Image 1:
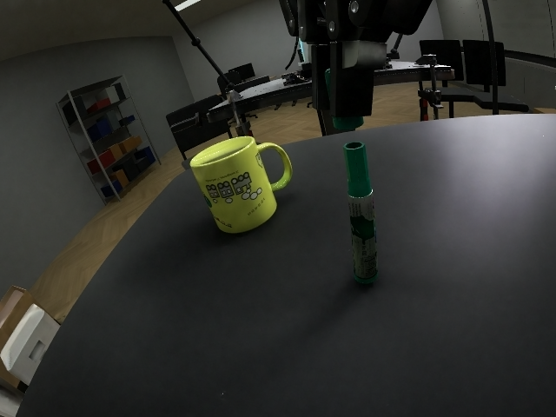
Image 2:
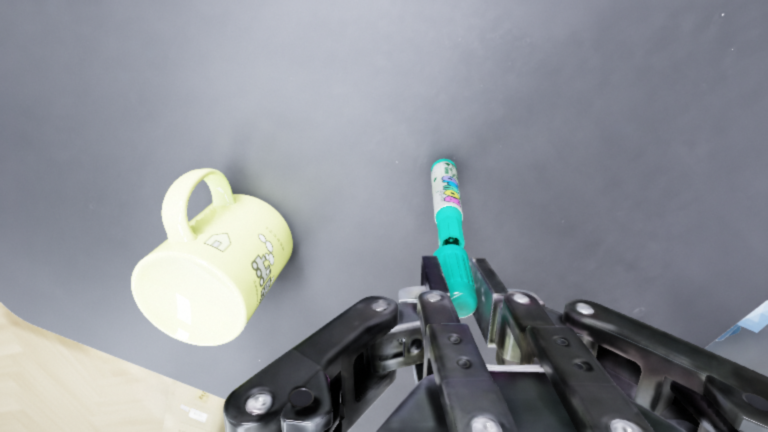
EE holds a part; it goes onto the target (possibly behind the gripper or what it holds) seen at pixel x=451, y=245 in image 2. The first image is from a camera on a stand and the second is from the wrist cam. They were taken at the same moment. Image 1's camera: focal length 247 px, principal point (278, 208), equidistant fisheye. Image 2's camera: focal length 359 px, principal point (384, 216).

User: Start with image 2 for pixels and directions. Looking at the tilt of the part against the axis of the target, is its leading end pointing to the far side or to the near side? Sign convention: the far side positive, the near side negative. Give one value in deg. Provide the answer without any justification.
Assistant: -3
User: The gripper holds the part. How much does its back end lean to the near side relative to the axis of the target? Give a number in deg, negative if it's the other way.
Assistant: -3
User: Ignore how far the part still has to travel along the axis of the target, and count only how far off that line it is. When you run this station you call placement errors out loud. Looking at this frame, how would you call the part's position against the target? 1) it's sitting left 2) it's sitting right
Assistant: 1
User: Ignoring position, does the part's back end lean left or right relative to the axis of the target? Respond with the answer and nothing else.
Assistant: Right
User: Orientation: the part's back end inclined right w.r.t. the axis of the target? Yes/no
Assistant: Yes
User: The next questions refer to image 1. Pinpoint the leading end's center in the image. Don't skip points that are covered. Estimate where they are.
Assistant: (348, 124)
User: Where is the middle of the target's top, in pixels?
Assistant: (353, 145)
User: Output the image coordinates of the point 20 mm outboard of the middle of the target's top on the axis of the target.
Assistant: (348, 112)
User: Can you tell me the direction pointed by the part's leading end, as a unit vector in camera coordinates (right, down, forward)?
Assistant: [0.29, 0.75, 0.59]
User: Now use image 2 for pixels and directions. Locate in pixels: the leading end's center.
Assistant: (449, 259)
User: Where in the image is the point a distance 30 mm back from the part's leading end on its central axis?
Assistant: (458, 302)
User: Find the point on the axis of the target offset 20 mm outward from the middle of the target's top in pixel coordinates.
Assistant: (454, 267)
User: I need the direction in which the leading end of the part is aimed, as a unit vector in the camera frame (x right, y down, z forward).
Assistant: [0.03, -0.49, 0.87]
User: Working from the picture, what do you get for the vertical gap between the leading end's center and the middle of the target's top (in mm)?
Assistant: 12.7 mm
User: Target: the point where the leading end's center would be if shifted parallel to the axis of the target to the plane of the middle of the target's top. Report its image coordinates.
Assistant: (448, 245)
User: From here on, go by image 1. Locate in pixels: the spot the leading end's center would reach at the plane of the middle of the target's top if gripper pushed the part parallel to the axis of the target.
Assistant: (352, 144)
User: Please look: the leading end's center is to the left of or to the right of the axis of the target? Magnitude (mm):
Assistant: Left, 1.0 mm
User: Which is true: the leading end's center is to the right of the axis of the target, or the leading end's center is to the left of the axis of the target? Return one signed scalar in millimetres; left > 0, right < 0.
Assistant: 1.0
